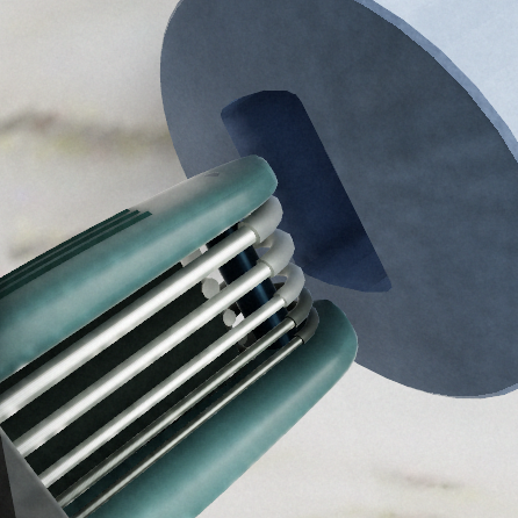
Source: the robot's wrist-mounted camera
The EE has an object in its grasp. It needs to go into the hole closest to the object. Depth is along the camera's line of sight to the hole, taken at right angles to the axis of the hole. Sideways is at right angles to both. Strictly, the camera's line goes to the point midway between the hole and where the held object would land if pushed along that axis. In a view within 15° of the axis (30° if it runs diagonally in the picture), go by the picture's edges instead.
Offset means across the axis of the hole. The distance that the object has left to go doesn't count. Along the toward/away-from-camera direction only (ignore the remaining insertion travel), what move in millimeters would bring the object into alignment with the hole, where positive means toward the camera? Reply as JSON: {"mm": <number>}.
{"mm": -6.8}

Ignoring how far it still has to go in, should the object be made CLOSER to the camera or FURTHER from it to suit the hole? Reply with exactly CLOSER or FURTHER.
FURTHER

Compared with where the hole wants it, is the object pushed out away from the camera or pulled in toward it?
Pulled in

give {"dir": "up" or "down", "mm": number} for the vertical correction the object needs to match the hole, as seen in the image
{"dir": "up", "mm": 7.0}

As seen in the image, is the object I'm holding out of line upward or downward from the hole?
downward

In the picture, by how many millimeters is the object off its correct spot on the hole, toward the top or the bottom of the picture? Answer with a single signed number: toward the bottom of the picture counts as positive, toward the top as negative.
+7.0 mm
